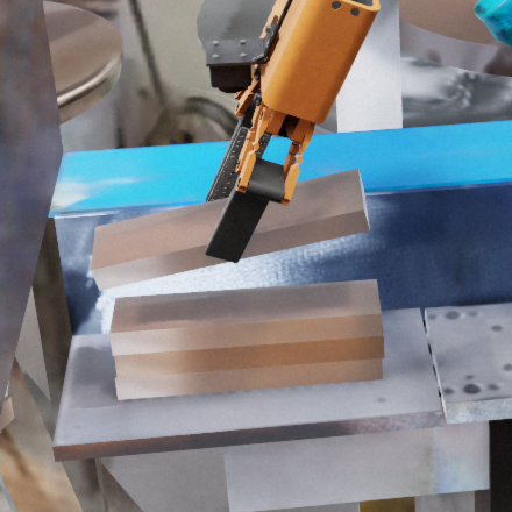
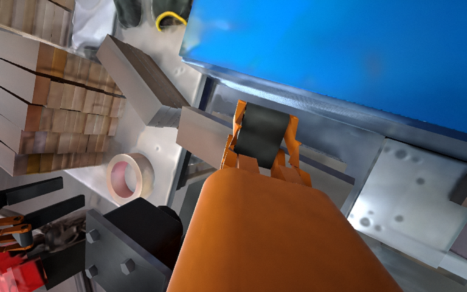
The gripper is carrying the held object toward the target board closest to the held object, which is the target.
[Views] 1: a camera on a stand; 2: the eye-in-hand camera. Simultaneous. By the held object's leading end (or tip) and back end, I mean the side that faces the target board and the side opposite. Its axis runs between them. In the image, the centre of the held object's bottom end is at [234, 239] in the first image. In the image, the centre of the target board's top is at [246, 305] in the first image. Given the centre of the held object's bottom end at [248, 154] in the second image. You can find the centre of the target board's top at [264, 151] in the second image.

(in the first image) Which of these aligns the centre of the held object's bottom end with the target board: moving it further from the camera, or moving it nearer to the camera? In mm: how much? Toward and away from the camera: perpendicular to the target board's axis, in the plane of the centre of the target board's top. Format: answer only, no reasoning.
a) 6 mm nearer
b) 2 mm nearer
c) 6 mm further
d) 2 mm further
d
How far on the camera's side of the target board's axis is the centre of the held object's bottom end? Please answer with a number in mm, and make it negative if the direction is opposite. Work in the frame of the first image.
+2
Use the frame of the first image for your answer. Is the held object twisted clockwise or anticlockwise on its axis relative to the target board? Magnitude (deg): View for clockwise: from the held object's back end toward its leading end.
0°
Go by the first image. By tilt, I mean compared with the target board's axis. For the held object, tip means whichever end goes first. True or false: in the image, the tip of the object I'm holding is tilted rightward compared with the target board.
True
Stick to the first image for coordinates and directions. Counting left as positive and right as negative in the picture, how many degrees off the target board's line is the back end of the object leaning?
11°
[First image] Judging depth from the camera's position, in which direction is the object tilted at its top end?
Toward the camera's position
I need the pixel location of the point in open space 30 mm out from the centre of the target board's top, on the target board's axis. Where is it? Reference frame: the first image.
[243, 265]
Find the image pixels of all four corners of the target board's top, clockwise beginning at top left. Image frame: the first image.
[115, 297], [377, 278], [381, 313], [108, 333]
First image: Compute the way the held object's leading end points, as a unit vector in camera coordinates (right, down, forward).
[0.17, 0.79, 0.59]
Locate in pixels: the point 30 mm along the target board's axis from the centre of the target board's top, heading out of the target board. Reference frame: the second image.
[258, 152]
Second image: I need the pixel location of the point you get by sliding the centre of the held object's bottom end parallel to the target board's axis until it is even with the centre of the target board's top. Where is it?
[260, 151]
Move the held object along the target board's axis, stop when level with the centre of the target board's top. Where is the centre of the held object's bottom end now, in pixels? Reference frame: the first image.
[240, 307]
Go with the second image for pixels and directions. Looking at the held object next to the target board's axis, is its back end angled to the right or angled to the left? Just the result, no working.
left
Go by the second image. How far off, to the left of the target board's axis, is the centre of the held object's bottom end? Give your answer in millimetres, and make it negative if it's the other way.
+5
